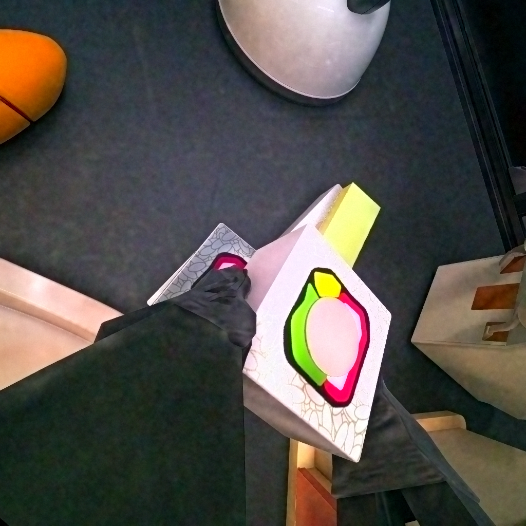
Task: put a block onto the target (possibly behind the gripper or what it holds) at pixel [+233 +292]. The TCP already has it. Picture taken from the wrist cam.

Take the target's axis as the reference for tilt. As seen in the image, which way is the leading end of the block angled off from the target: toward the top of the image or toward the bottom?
bottom

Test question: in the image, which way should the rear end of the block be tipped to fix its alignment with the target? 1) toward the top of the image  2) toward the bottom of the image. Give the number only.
2

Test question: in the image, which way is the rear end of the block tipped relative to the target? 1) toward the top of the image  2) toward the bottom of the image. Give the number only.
1

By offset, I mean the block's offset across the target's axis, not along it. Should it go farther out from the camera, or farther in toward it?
Farther in toward the camera, 5.9 mm.

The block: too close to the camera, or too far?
Too far

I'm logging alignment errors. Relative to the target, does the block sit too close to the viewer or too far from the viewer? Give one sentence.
It sits too far from the viewer.

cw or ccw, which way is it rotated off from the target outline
cw

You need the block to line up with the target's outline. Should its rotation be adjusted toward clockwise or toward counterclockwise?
It should be adjusted toward counterclockwise.

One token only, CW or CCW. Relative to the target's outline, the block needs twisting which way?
CCW

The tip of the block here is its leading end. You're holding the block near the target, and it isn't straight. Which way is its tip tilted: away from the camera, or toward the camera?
toward

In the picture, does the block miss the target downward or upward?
It misses downward in the picture.
